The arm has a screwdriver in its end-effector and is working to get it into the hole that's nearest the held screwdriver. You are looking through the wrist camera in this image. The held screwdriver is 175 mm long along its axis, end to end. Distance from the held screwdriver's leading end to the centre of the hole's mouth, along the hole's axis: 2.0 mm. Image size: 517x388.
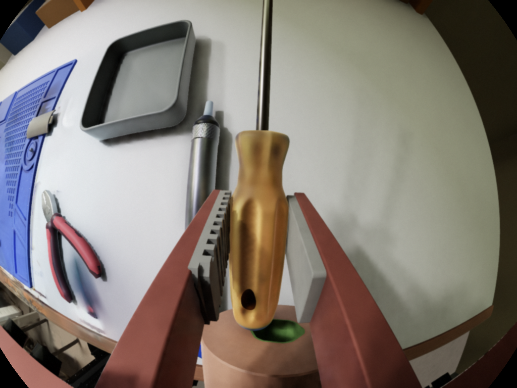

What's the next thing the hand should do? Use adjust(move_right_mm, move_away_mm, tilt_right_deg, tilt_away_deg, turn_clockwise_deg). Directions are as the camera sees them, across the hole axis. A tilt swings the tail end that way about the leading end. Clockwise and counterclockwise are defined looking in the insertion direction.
adjust(10.3, -2.6, -2, 17, 0)

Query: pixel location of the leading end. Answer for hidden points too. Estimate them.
(253, 322)

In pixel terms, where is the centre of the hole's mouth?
(276, 329)

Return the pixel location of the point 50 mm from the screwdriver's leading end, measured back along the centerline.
(258, 212)

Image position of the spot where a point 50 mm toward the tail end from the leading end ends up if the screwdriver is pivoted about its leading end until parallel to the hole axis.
(256, 209)

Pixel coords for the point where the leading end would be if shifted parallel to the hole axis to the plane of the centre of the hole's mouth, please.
(253, 326)

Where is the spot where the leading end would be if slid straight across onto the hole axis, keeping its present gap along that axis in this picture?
(277, 325)
